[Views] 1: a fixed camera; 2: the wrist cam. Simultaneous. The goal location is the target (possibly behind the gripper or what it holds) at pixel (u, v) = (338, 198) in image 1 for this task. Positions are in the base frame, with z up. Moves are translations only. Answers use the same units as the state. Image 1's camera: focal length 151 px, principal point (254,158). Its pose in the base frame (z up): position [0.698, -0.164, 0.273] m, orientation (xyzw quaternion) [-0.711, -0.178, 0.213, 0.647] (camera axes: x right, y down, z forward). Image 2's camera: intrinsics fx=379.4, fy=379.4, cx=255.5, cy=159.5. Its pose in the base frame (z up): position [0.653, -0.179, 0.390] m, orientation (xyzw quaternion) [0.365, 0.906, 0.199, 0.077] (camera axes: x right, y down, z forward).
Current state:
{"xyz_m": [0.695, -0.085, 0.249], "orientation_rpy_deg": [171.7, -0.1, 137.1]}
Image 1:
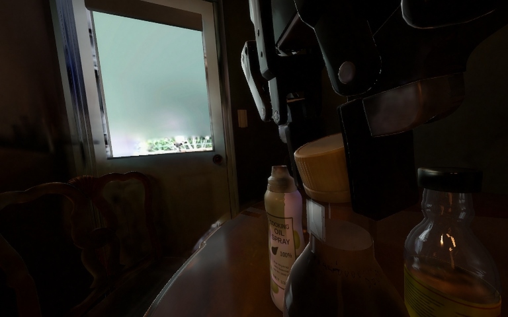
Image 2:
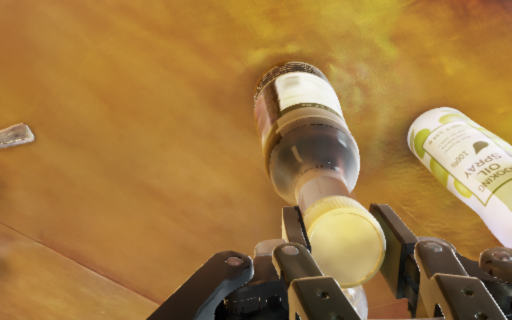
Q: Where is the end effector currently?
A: [0.695, -0.085, 0.249]

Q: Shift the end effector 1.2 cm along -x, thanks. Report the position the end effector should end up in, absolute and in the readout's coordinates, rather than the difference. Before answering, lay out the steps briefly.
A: Now at [0.695, -0.085, 0.249]
Move by [-0.012, 0.000, 0.000]
x: 0.695 - 0.012 = 0.683
y: -0.085 + 0.000 = -0.085
z: 0.249 + 0.000 = 0.249
Answer: [0.683, -0.085, 0.249]
